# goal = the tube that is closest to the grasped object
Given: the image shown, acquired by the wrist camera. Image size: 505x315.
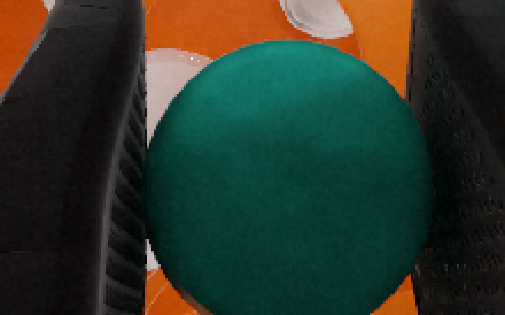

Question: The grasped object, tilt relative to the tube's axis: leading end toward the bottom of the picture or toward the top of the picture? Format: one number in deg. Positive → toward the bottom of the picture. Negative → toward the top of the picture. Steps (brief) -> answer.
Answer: Leading end at (282, 190)
10 mm back along its center line: (289, 184)
If it were straight, that would be at (310, 177)
The difference has a component of 6.7 px toward the bottom of the picture
At about 14.98 px/mm, that's 6.7 / 14.98 = 0.4 mm
Its back end leans asin(0.4 / 10) = 2° that way, so its leading end points toward the top of the picture
=> -2
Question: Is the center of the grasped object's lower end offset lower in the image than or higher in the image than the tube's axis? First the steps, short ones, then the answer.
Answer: Leading end at (282, 190), tube at (168, 149)
Gap along the axis ≈ 10.0 mm
Pushed straight on, it lands at (258, 201)
Its miss has a component of 51.0 px toward the bottom of the picture
Scale that way ≈ 12.63 px/mm
Offset = 51.0 / 12.63 = 4.0 mm
=> Lower
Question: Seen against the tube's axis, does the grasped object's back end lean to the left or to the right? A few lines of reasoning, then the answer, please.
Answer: Leading end at (282, 190)
10 mm back along its center line: (289, 184)
If it were straight, that would be at (310, 177)
The difference has a component of 20.5 px to the left
At about 14.15 px/mm, that's 20.5 / 14.15 = 1.4 mm
Its back end leans asin(1.4 / 10) = 8° that way, so its leading end points to the right
=> Left
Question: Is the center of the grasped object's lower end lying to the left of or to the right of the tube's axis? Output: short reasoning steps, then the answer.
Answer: Leading end at (282, 190), tube at (168, 149)
Gap along the axis ≈ 10.0 mm
Pushed straight on, it lands at (258, 201)
Its miss has a component of 91.0 px to the right
Scale that way ≈ 12.06 px/mm
Offset = 91.0 / 12.06 = 7.5 mm
=> Right
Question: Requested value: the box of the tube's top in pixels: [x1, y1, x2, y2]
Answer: [66, 49, 265, 255]
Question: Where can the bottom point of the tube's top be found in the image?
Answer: (166, 256)
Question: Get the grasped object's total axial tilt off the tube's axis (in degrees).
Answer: 9 degrees
